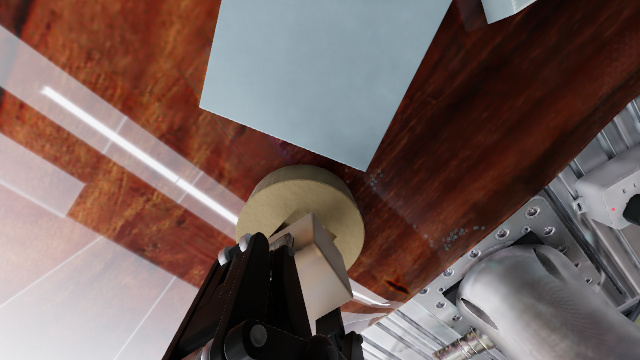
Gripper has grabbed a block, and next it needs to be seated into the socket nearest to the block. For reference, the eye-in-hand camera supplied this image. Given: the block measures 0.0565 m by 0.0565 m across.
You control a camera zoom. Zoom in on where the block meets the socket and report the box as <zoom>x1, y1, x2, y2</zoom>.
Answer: <zoom>220, 120, 410, 310</zoom>
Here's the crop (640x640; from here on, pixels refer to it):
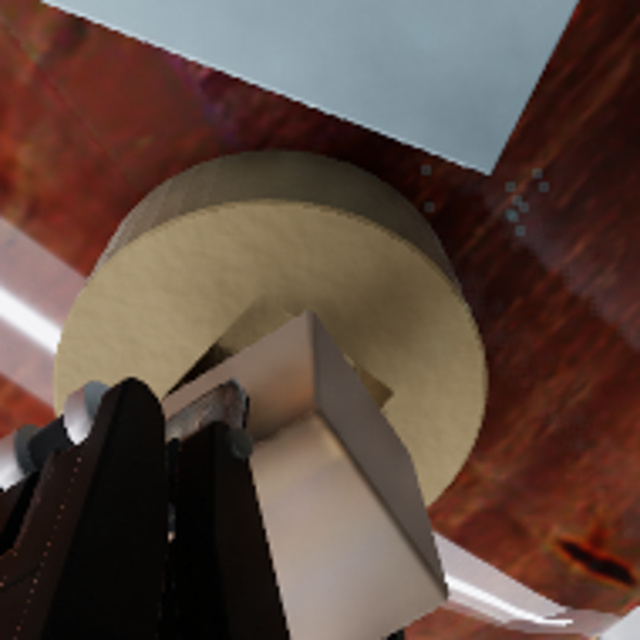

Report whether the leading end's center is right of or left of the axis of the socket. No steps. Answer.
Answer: right

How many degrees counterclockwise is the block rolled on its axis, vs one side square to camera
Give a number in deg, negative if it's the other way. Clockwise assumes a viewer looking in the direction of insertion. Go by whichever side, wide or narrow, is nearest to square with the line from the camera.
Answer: 34

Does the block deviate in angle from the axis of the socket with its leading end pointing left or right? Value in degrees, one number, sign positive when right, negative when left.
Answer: 0

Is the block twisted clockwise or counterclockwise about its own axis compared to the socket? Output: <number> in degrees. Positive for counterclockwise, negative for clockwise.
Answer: -17

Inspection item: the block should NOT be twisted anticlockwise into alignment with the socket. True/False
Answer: False

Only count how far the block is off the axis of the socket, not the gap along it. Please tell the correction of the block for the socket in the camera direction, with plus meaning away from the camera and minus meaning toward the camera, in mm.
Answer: +8.8 mm

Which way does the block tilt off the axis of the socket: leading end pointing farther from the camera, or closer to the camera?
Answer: farther

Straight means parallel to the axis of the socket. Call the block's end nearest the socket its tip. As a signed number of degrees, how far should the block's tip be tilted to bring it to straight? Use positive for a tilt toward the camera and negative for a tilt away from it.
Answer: +9°
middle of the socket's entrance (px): (273, 402)
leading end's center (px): (281, 432)
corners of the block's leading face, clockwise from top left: (145, 407), (311, 306), (412, 456), (253, 549)
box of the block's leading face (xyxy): [145, 306, 412, 549]
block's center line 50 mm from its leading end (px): (278, 546)
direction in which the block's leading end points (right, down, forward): [-0.06, -0.22, 0.97]
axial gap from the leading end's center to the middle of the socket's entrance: 26.4 mm
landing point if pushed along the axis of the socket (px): (283, 379)
